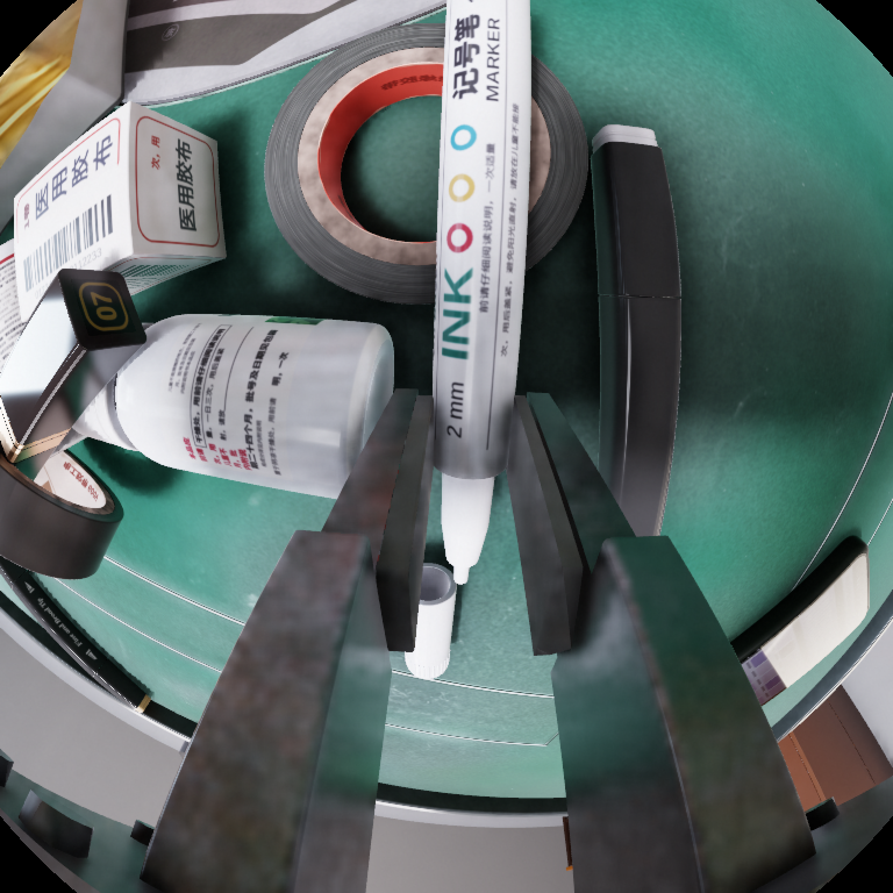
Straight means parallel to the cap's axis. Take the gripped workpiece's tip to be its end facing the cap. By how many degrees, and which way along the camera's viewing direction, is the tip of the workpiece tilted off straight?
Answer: 6° toward the camera
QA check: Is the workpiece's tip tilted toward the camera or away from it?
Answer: The tip is tilted 6° toward the camera.
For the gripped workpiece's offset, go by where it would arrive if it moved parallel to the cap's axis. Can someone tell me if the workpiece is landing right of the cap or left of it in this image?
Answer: It's landing right of it.
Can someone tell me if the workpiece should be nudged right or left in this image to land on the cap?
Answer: It should be nudged left.
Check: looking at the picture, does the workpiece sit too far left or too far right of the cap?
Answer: Too far right
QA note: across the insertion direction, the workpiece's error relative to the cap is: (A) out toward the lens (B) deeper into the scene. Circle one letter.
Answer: A
